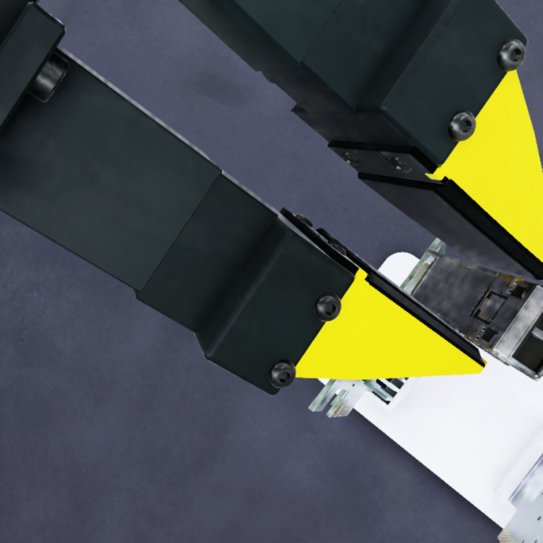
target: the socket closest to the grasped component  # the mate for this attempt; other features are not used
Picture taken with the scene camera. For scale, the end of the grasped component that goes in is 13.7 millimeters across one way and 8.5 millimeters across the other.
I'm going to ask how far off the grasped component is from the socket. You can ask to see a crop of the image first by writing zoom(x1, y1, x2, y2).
zoom(303, 110, 543, 350)
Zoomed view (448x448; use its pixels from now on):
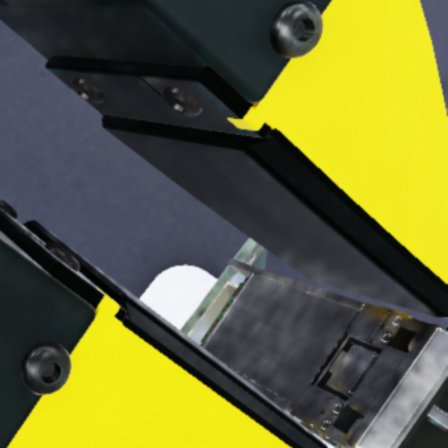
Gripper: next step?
Tilt the grasped component's tail end 19° left and 20° toward the top of the picture, pivoting on its leading end. Twist it 4° clockwise, as seen from its tail end. Then push it straight in.
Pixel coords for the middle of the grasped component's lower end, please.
(224, 316)
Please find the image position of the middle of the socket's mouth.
(227, 339)
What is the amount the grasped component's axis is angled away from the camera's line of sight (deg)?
22°
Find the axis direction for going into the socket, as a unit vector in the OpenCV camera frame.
[0.23, 0.20, 0.95]
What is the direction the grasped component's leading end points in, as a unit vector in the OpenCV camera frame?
[-0.11, -0.15, 0.98]
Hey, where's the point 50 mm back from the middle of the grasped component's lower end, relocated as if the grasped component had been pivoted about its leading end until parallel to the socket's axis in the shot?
(221, 216)
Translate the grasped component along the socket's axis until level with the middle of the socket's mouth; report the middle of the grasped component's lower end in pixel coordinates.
(225, 339)
